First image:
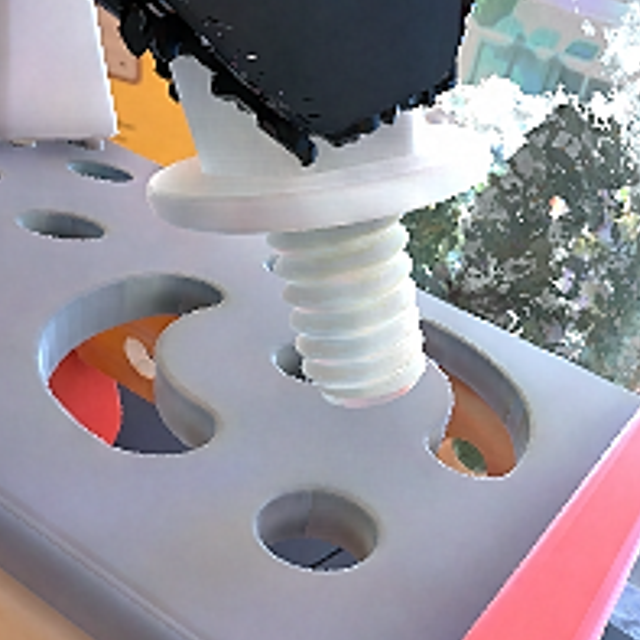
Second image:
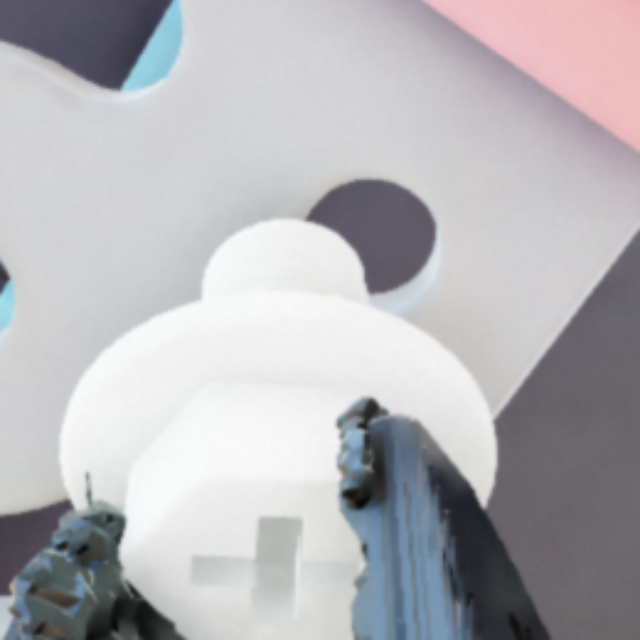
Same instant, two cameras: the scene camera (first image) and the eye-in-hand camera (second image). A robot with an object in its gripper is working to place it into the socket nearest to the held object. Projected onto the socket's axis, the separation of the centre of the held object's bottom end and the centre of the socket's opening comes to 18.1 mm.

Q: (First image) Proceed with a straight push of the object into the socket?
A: No. Swing the object's rear end 22° right and 3° to the far side, pivoting on its leading end. Move the object 0.25 cm left and 0.77 cm to the near side. Then push it straight in.
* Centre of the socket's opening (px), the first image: (319, 526)
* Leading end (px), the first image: (372, 382)
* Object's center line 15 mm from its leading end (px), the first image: (347, 262)
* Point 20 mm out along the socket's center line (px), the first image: (348, 391)
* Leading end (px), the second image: (288, 270)
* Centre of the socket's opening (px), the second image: (370, 250)
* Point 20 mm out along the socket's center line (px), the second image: (369, 306)
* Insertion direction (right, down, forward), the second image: [0.00, -0.35, 0.94]
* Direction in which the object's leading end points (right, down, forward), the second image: [-0.03, -0.68, 0.74]
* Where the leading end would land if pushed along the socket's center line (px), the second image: (299, 223)
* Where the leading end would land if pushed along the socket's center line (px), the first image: (345, 495)
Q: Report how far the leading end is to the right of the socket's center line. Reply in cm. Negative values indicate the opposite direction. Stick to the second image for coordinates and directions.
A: -0.76
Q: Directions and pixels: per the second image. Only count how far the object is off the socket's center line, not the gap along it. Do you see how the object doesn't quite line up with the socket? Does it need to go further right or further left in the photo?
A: It needs to go further right.
